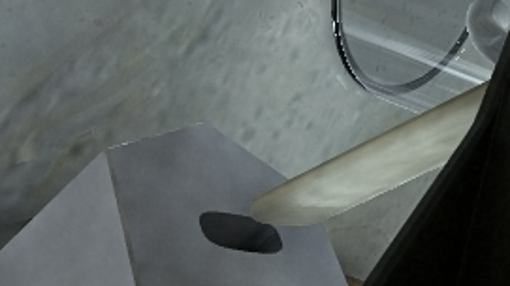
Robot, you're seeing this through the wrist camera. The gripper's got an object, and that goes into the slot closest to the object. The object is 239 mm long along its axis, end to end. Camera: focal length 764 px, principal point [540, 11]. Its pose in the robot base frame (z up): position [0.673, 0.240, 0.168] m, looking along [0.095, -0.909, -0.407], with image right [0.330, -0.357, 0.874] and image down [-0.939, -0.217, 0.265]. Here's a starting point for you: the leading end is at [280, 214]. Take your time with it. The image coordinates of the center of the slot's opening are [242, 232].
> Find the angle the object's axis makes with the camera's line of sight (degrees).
39.7°
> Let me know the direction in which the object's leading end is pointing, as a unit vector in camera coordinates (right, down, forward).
[-0.78, 0.43, 0.46]
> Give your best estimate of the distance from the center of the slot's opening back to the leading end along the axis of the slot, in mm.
7.5 mm
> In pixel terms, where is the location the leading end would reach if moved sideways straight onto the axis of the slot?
[267, 210]
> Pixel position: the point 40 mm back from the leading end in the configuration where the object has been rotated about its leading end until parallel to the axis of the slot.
[416, 89]
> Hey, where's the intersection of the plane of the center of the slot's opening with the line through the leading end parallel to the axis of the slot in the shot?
[255, 236]
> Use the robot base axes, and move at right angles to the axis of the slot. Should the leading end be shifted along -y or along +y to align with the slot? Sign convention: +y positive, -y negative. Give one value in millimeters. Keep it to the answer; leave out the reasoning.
3.1
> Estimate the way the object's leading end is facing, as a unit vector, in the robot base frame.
[-0.61, -0.23, -0.76]
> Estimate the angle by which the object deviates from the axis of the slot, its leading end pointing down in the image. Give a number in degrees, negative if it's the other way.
-11.2
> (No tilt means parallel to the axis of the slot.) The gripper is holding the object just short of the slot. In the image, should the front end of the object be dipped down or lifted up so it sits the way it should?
down
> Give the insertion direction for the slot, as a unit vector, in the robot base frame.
[-0.86, 0.00, -0.52]
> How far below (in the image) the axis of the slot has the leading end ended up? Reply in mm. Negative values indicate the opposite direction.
2.4
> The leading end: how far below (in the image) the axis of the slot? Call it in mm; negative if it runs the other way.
2.4
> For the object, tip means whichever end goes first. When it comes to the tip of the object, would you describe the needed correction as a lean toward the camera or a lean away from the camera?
Toward
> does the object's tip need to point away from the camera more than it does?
no
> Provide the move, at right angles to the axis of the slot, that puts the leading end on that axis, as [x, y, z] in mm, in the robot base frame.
[0.6, 3.1, -1.0]
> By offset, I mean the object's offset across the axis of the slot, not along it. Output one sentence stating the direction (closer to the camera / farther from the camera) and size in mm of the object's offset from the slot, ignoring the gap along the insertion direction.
The object is 2.3 mm farther from the camera.
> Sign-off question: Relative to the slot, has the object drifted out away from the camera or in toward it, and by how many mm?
Out away from the camera, 2.3 mm
